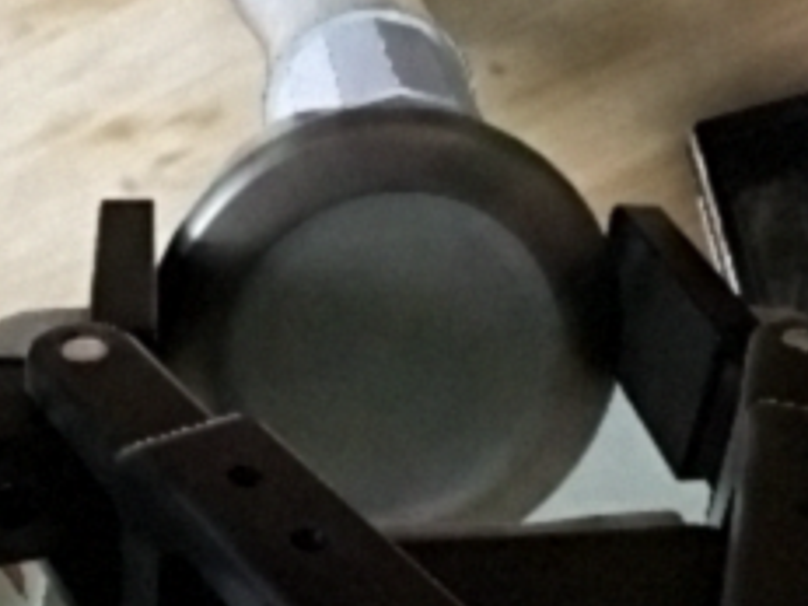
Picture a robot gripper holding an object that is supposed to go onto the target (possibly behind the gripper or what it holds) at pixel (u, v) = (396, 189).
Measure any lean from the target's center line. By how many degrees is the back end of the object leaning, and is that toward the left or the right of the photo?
5°, toward the right.
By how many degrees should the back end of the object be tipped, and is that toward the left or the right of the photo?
5°, toward the left.
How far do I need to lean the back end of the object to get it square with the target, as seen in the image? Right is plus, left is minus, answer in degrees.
-5°
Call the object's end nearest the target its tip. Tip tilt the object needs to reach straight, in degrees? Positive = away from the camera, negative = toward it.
-14°
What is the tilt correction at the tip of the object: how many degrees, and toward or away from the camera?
14° toward the camera
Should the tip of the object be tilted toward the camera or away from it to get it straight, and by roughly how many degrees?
Toward the camera, 14°
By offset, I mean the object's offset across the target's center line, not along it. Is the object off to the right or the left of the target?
It's off to the left.
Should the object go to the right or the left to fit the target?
It should go to the right.
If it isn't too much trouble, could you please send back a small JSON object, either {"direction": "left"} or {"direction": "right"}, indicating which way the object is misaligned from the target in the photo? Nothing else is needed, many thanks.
{"direction": "left"}
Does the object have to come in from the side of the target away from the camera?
No
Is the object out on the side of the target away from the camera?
No
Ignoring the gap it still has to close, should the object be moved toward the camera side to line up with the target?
No
